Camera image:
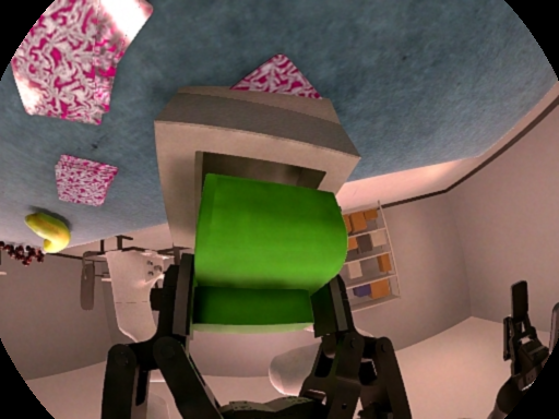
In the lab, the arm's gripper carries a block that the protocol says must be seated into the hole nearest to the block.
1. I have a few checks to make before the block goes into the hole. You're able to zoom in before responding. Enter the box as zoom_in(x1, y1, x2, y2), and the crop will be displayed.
zoom_in(70, 99, 390, 419)
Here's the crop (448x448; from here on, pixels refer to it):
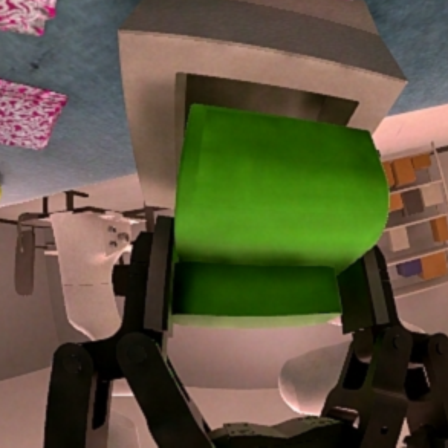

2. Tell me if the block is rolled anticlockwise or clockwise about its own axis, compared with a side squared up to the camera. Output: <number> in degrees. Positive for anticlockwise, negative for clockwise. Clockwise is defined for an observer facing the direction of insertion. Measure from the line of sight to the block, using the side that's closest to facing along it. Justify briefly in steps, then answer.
Across its leading end, its midline runs from (187, 166) to (336, 181)
Square to the camera, that would run from (189, 178) to (341, 170)
So it's rolled about 15° clockwise
Answer: -15

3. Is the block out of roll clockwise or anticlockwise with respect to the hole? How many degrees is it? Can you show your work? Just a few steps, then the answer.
Across its leading end, its midline runs from (187, 166) to (336, 181)
Matched to the hole, that would run from (187, 167) to (336, 181)
So it's rolled about 1° clockwise
Answer: Clockwise, 1 deg

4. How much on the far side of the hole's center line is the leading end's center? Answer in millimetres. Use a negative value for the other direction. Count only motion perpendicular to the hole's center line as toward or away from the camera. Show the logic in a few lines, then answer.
Leading end at (265, 175), hole at (253, 149)
Gap along the axis ≈ 10.1 mm
Pushed straight in, it lands at (264, 155)
Its miss has a component of 5.8 px further from the camera
Scale that way ≈ 1.56 px/mm
Offset = 5.8 / 1.56 = 3.7 mm
Answer: 3.7

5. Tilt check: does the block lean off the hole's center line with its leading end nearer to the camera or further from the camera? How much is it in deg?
Further, 2 deg

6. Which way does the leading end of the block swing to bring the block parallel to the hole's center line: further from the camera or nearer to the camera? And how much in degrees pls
Nearer, 2 deg

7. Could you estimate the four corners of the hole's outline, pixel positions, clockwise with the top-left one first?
(175, 71), (360, 101), (303, 197), (176, 185)

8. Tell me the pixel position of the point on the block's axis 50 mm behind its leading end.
(274, 303)

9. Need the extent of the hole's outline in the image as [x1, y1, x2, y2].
[175, 71, 360, 197]

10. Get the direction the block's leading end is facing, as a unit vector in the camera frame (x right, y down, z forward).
[-0.10, -0.75, 0.65]

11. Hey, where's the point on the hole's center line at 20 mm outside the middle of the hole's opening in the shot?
(254, 191)

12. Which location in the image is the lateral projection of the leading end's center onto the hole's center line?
(254, 169)
